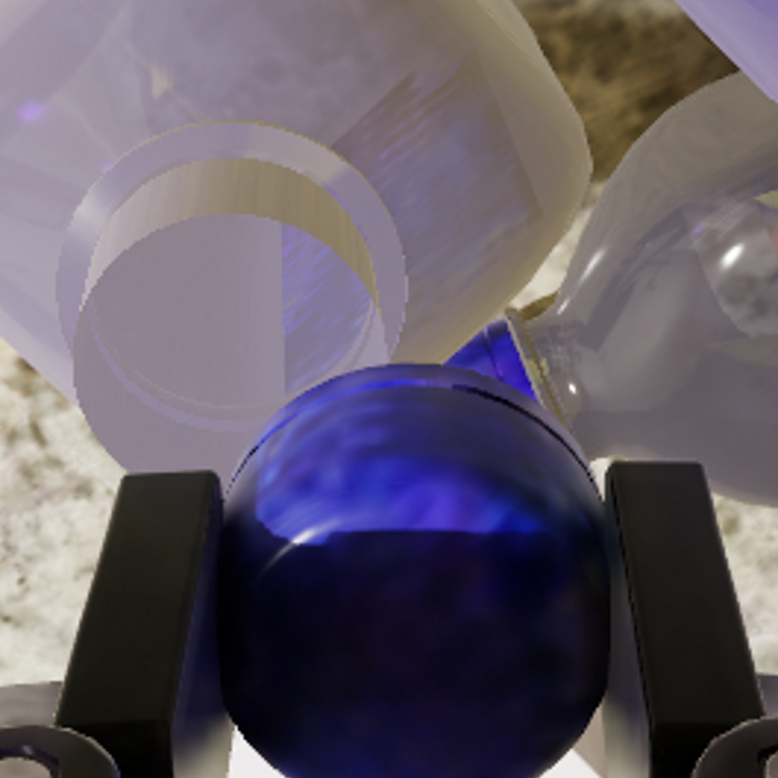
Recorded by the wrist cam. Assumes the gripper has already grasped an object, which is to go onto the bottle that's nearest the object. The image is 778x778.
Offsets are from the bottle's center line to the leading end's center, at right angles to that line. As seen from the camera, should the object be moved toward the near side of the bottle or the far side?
near
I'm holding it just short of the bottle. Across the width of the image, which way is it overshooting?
To the right.
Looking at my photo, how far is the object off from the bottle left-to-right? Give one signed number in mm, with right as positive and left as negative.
+13.5 mm
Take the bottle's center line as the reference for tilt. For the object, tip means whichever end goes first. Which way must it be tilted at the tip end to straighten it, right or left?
left
